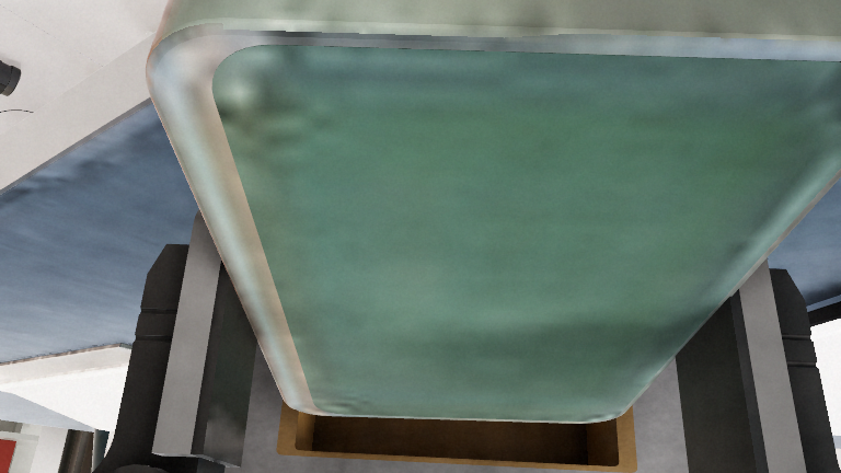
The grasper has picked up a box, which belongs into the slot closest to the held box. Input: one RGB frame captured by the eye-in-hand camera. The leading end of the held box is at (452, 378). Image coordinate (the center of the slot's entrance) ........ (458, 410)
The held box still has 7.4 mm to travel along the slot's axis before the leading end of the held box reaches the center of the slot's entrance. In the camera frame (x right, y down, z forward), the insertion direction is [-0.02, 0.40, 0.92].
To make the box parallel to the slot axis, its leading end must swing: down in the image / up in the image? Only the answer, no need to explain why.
Up

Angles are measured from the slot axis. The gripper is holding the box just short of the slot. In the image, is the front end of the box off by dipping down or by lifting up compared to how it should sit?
down

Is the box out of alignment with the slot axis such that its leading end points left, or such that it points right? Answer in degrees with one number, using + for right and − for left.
0

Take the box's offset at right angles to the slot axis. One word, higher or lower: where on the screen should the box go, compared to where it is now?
lower

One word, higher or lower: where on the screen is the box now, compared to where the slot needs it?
higher

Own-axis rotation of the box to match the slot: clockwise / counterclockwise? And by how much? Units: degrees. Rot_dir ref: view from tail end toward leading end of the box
Clockwise, 1 degree

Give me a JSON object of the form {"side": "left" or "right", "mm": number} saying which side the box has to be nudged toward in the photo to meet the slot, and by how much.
{"side": "right", "mm": 2}
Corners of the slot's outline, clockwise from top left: (305, 356), (612, 372), (619, 466), (294, 450)
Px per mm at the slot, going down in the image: 4.2
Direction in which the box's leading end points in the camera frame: [-0.03, 0.54, 0.84]
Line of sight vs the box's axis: 21 degrees
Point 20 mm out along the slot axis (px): (464, 395)
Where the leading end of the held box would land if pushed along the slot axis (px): (450, 385)
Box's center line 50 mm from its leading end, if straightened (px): (471, 318)
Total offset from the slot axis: 6 mm
